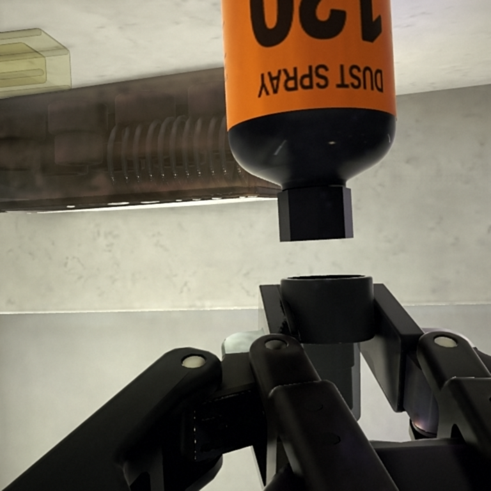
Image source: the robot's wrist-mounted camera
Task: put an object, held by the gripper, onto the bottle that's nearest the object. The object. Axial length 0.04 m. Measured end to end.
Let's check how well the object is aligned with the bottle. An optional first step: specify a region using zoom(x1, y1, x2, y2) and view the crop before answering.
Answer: zoom(190, 200, 430, 440)
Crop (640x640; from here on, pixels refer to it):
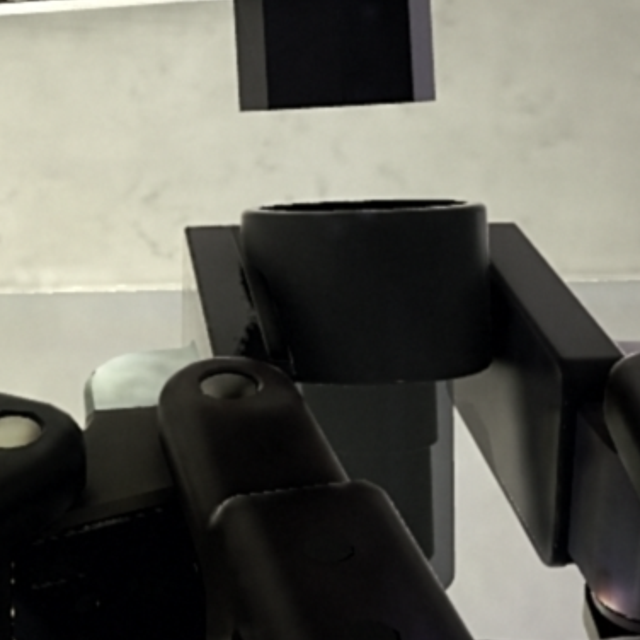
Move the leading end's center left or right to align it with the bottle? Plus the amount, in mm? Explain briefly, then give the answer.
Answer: Leading end at (362,205), bottle at (335,106)
Gap along the axis ≈ 10.6 mm
Pushed straight on, it lands at (356,105)
Its miss has a component of 20.8 px right
Scale that way ≈ 9.45 px/mm
Offset = 20.8 / 9.45 = 2.2 mm
Answer: left, 2.2 mm
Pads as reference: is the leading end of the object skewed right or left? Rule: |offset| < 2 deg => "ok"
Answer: ok
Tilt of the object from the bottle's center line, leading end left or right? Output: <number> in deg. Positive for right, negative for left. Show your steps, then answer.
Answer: Leading end at (362,205)
20 mm back along its center line: (369,393)
If it were straight, that would be at (372,392)
The difference has a component of 3.1 px left
At about 9.47 px/mm, that's 3.1 / 9.47 = 0.3 mm
Its tail end leans asin(0.3 / 20) = 1° that way, so its leading end points right
Answer: 1
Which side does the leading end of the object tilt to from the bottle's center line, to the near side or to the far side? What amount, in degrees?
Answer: far side, 1 deg
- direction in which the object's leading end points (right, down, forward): [-0.04, -1.00, 0.01]
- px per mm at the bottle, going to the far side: 0.1
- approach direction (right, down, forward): [-0.06, -1.00, -0.01]
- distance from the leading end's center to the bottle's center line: 2.2 mm
